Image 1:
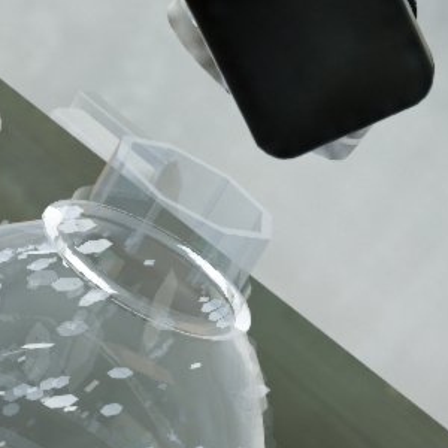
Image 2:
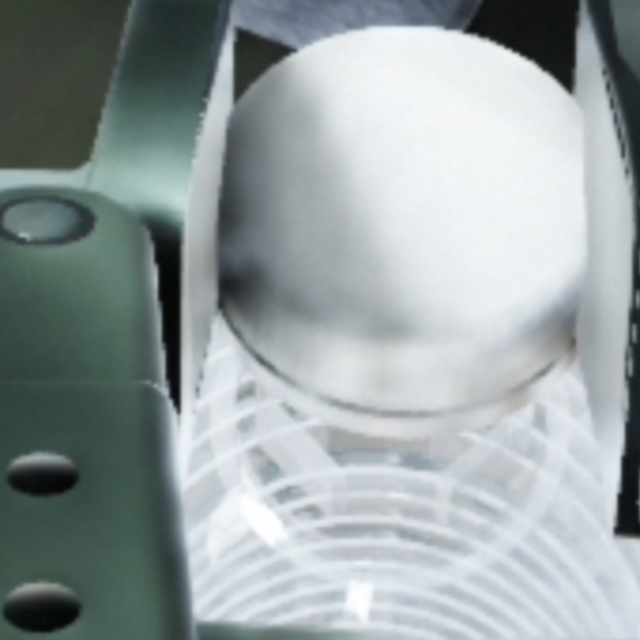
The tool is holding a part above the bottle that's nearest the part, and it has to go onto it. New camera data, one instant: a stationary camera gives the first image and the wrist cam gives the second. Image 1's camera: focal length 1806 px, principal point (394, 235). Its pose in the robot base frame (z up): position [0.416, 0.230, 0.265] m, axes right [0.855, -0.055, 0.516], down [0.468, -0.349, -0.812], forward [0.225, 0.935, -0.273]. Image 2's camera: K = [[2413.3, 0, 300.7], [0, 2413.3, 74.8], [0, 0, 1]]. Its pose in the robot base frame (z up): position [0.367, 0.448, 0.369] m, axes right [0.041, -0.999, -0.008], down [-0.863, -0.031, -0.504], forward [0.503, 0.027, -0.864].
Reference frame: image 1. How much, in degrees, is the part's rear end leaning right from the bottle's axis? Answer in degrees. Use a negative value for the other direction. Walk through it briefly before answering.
Lower end at (257, 83)
10 mm back along its center line: (309, 21)
If it were straight, that would be at (298, 14)
The difference has a component of 13.1 px right
At about 8.3 px/mm, that's 13.1 / 8.3 = 1.6 mm
Its rear end leans asin(1.6 / 10) = 9° that way, so its lower end points left
Answer: 9

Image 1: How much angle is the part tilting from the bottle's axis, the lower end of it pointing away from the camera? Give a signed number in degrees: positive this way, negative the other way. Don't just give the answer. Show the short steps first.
If it were straight, the part would be seen about 76° from end-on
It's seen about 77° from end-on
Its rear end leans 77 - 76 = 1° away from the camera, so its lower end points toward the camera
Answer: -1
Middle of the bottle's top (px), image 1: (196, 186)
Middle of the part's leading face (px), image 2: (403, 269)
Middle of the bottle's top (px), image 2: (394, 355)
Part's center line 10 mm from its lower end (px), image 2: (408, 187)
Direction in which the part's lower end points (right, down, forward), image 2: [0.00, 0.63, 0.77]
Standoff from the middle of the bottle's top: 15.5 mm
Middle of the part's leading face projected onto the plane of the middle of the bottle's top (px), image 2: (397, 356)
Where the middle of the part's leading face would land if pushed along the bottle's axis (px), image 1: (196, 187)
